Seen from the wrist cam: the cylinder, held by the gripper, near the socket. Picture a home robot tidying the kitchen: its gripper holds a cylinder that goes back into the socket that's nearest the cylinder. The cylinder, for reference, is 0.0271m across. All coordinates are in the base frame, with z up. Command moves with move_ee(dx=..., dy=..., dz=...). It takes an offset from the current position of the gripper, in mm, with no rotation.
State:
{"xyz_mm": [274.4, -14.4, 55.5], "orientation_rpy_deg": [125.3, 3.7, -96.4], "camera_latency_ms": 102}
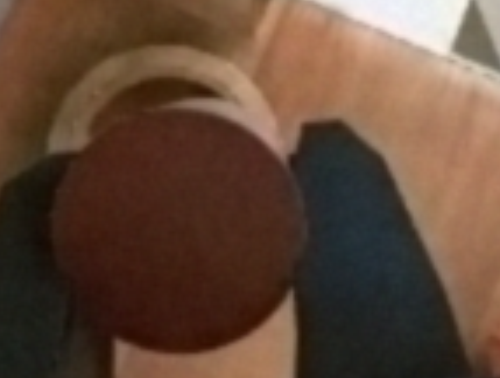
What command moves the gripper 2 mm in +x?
move_ee(dx=2.0, dy=0.0, dz=0.0)

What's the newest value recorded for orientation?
[125.3, 3.7, -96.4]
